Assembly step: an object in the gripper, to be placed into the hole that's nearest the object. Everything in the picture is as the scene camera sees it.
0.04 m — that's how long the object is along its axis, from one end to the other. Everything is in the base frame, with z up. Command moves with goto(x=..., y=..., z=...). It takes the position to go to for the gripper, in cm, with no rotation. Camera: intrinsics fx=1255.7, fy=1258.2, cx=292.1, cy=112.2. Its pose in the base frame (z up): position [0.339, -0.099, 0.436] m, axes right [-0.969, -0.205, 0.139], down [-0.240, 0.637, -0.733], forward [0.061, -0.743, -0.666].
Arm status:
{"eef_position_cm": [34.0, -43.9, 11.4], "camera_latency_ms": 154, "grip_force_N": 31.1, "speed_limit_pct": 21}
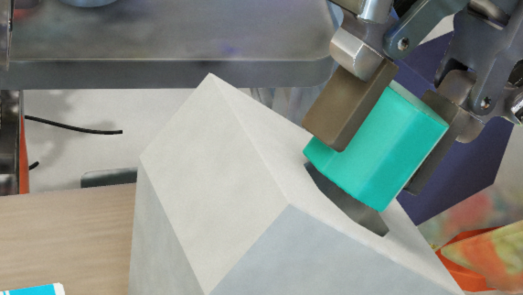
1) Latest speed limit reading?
21%
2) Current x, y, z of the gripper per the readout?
[34.0, -43.9, 11.4]
